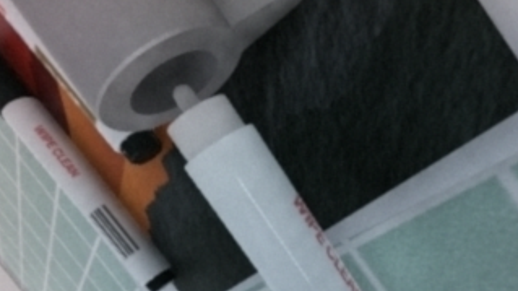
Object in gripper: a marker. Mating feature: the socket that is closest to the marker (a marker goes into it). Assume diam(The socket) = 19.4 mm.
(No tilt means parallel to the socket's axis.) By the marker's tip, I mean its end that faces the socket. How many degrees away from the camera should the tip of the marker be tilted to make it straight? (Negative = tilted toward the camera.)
7°

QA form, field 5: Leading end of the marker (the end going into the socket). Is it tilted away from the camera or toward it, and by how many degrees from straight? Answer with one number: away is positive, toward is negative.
-7°

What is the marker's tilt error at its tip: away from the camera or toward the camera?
The tip is off by 7° toward the camera.

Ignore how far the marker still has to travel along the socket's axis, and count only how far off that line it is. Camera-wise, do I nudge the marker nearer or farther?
farther
